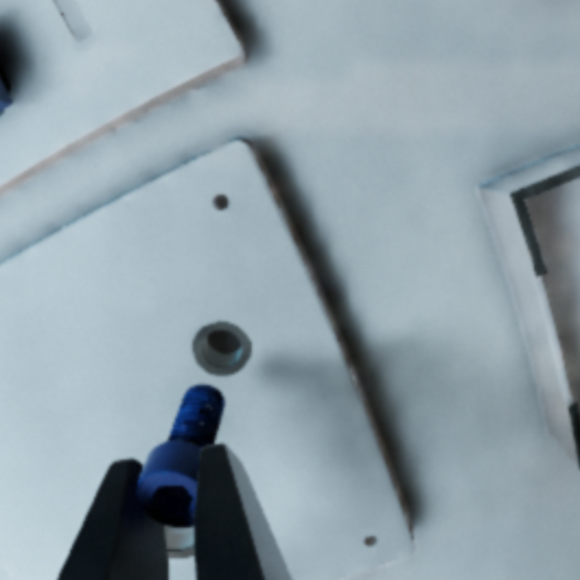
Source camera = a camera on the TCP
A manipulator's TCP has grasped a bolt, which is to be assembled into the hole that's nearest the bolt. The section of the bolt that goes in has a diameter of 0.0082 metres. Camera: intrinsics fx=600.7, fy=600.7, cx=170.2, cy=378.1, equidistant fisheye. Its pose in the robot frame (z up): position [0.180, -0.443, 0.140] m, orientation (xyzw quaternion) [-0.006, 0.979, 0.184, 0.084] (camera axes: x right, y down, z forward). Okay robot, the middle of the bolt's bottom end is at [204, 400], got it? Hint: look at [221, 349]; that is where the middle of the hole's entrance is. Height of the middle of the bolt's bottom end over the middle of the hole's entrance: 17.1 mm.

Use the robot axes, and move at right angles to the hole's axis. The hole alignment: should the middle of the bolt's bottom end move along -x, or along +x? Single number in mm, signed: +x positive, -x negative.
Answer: -1.8
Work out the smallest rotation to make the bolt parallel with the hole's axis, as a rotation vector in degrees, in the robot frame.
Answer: [12, -3, 0]
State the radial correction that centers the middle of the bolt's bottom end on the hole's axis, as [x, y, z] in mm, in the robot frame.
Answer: [-1.8, -4.9, 0.0]
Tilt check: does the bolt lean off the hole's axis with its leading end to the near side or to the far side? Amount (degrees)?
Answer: 12° to the near side
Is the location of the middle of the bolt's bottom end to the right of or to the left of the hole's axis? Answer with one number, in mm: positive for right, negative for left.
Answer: -0.5
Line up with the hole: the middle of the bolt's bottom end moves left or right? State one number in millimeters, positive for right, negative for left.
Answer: 0.5
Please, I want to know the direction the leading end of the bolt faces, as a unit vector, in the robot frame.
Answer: [-0.06, -0.20, -0.98]
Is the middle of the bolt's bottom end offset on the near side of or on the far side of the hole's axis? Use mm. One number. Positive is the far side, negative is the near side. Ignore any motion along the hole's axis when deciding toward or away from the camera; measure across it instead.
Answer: 5.2
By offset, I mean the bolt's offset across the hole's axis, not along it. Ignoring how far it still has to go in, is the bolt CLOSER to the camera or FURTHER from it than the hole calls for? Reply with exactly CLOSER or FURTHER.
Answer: FURTHER
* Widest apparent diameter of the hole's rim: 40 px
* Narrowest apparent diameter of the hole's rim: 38 px
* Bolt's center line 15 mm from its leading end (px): [189, 448]
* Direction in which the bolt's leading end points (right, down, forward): [0.22, -0.53, 0.82]
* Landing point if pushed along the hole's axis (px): [213, 370]
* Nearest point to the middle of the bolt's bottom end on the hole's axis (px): [213, 377]
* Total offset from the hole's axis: 5.3 mm
